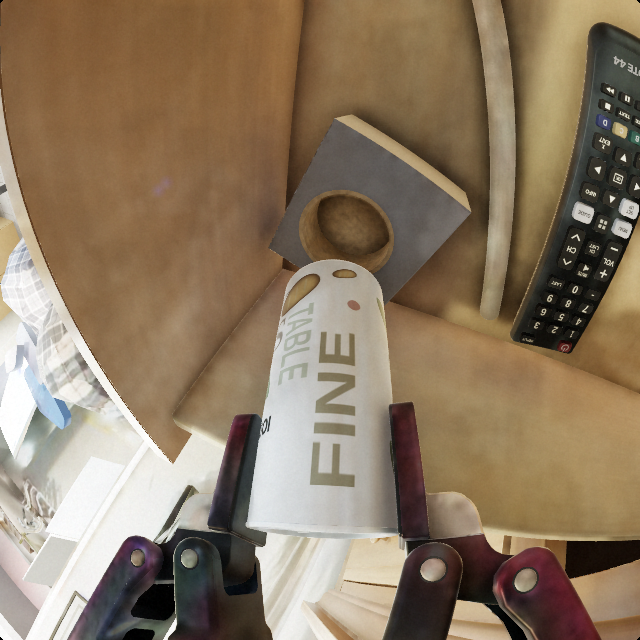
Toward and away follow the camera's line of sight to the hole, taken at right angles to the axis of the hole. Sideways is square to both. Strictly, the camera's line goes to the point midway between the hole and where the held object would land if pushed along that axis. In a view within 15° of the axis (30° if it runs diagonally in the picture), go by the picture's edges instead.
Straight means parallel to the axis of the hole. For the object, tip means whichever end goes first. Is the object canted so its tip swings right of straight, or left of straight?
Left
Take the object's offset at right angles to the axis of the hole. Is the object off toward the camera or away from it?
away
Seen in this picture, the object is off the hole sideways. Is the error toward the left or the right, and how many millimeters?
Toward the right, 8.3 mm
